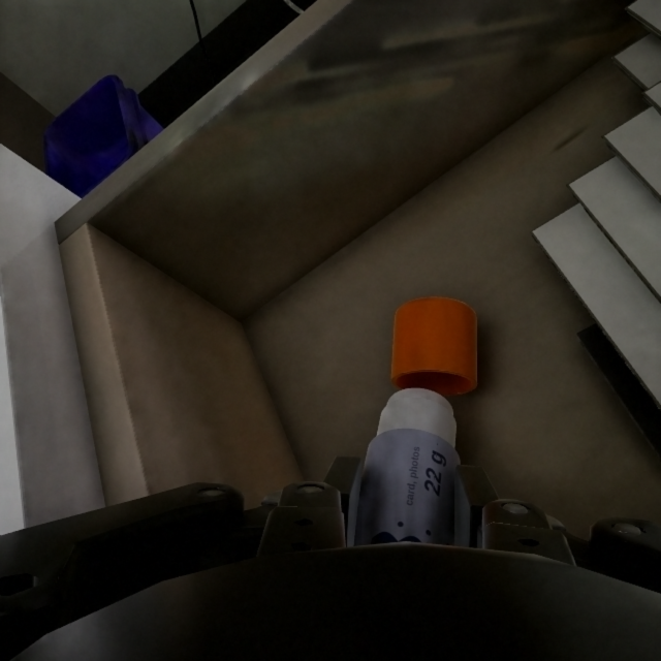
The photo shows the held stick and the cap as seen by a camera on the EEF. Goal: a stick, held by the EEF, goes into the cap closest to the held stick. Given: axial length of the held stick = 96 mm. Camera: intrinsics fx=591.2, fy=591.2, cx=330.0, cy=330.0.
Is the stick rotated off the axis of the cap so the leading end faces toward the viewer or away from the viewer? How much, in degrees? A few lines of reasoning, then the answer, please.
If it were straight, the stick would be seen about 75° from end-on
It's seen about 49° from end-on
Its tail end leans 75 - 49 = 26° toward the viewer, so its leading end points away from the viewer
=> 26° away
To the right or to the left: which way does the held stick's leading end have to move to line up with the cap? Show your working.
Leading end at (419, 411), cap at (433, 384)
Gap along the axis ≈ 9.1 mm
Pushed straight in, it lands at (420, 383)
Its miss has a component of 13.1 px to the left
Scale that way ≈ 3.21 px/mm
Offset = 13.1 / 3.21 = 4.1 mm
=> right
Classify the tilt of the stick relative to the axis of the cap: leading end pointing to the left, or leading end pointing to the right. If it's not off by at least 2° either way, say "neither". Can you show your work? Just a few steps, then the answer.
Leading end at (419, 411)
30 mm back along its center line: (408, 493)
If it were straight, that would be at (416, 511)
The difference has a component of 7.7 px to the left
At about 3.58 px/mm, that's 7.7 / 3.58 = 2.2 mm
Its tail end leans asin(2.2 / 30) = 4° that way, so its leading end points to the right
=> right
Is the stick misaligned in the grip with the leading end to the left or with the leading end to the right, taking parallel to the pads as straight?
right
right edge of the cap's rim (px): (472, 385)
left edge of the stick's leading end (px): (386, 407)
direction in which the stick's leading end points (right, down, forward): [0.21, -0.65, 0.73]
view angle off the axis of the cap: 72°
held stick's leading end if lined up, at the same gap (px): (432, 412)
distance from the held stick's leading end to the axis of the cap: 4.1 mm
